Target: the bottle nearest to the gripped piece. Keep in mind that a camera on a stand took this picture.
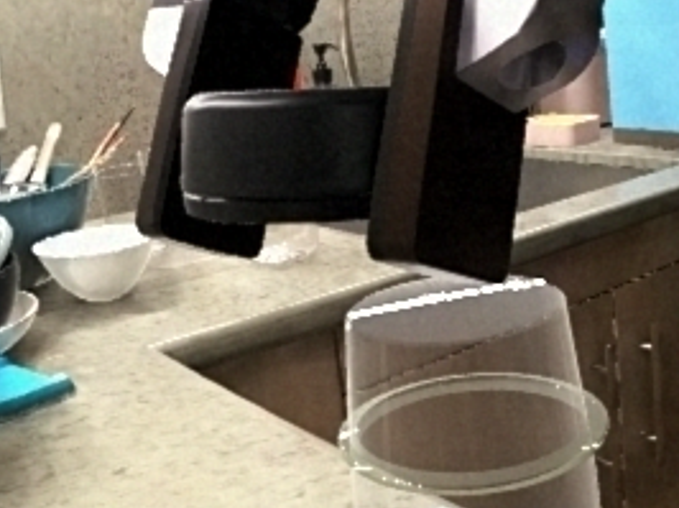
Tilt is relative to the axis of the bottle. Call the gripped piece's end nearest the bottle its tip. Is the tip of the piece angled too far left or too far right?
Too far left

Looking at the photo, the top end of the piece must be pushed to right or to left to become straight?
left

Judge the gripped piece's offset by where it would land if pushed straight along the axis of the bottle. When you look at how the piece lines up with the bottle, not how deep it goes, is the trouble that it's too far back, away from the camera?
Yes

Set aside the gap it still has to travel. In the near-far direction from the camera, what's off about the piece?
It's too far from the camera.

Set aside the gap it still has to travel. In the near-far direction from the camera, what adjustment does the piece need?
Move it nearer the camera.

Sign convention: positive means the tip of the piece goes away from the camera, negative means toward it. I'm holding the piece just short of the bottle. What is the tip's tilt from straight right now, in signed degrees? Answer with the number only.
-5

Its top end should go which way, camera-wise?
Toward the camera.

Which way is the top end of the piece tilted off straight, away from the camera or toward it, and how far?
Away from the camera, 5 degrees

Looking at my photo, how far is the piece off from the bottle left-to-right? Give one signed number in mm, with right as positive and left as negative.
-16.6 mm

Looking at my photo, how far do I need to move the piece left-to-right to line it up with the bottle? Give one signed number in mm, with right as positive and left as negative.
+16.6 mm

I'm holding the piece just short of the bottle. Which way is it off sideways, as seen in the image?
Left.
